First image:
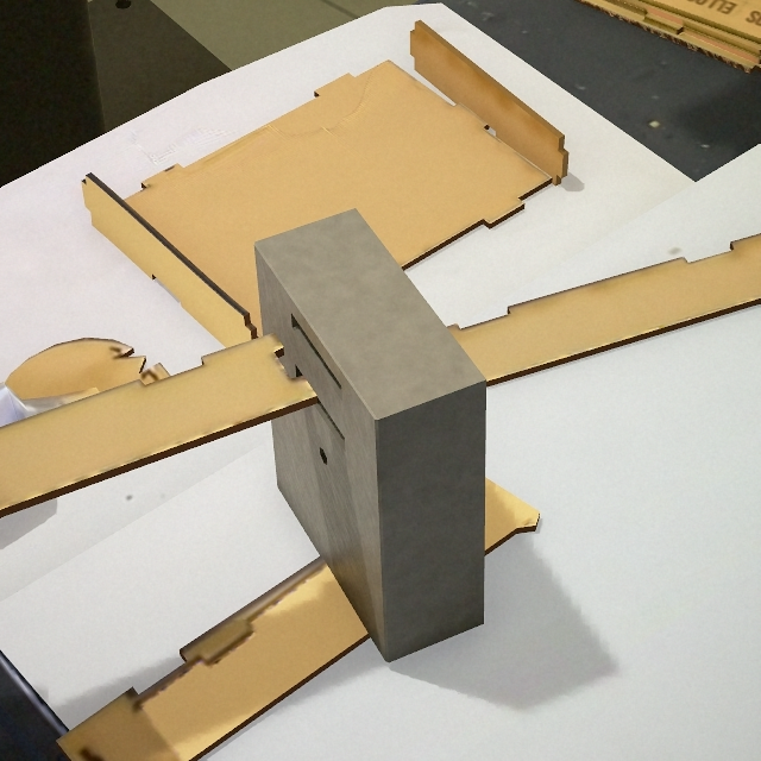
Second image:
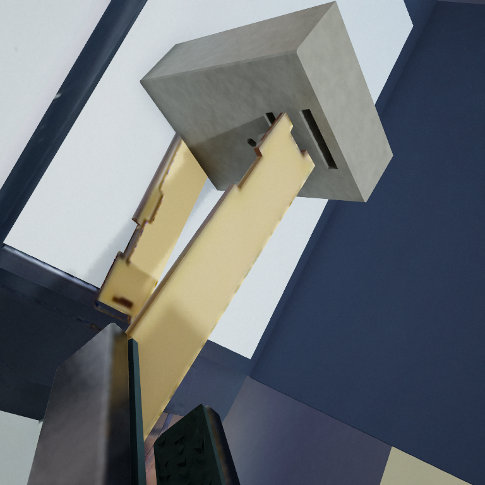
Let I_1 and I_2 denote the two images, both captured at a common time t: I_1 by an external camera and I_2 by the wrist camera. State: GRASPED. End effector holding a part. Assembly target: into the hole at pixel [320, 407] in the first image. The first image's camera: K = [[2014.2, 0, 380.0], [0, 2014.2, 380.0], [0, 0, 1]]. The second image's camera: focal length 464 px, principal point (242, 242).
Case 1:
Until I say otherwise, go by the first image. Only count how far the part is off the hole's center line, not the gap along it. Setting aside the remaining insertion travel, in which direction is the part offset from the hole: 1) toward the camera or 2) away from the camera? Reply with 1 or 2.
1
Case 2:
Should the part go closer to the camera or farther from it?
Farther
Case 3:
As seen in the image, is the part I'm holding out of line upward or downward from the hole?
upward
